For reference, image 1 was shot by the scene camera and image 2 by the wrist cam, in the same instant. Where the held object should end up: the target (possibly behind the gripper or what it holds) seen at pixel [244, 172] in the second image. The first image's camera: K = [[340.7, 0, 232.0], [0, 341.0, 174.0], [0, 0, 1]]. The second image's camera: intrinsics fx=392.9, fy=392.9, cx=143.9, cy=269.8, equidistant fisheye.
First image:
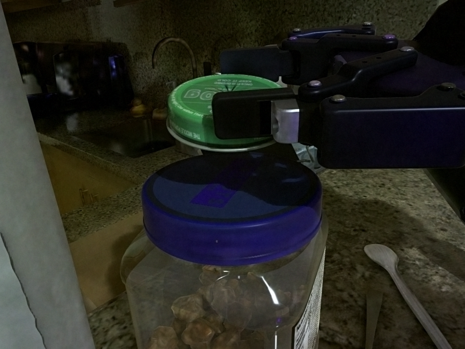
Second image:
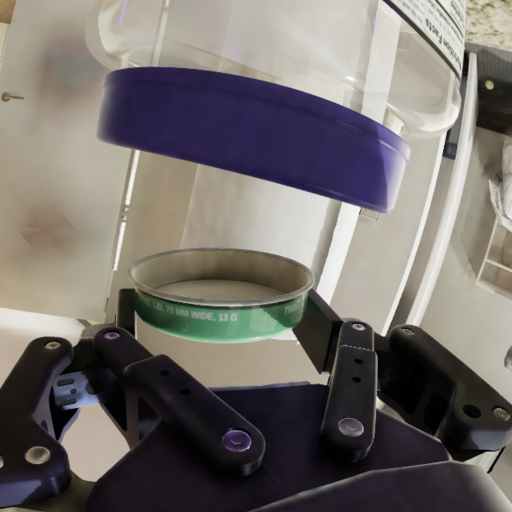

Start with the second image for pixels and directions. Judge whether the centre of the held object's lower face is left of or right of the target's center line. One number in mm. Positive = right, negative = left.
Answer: 0.3
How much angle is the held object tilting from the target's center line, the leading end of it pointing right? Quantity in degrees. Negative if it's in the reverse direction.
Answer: -13
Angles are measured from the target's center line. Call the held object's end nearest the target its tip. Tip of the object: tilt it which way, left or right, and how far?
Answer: 13° to the right
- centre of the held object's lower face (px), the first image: (229, 120)
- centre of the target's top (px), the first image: (231, 179)
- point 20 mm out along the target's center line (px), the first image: (230, 149)
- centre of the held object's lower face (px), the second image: (221, 268)
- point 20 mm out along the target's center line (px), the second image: (232, 222)
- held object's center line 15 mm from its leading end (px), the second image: (219, 303)
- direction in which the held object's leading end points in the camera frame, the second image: [-0.02, -0.96, -0.28]
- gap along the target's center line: 38.8 mm
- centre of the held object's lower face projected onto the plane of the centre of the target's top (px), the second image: (245, 172)
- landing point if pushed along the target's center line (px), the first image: (231, 179)
